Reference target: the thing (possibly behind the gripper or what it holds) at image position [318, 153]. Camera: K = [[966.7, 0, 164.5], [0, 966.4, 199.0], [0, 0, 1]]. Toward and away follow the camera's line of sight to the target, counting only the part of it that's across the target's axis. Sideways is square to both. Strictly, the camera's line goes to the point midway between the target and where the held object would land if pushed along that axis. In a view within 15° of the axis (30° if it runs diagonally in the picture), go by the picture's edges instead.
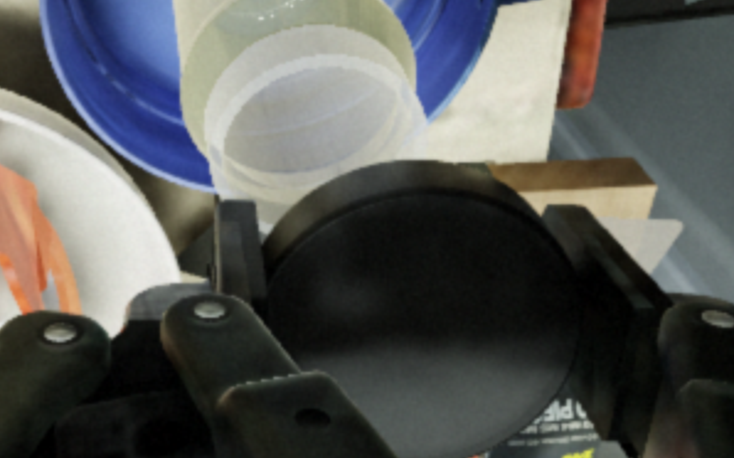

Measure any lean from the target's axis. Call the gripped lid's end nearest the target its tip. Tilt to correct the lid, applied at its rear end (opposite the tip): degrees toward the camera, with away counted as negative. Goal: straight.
-11°
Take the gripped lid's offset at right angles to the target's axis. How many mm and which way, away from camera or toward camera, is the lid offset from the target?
10.2 mm away from the camera.
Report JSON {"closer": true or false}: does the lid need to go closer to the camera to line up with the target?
{"closer": true}
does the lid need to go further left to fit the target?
yes
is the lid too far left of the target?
no
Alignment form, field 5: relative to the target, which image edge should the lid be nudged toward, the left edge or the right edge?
Left edge
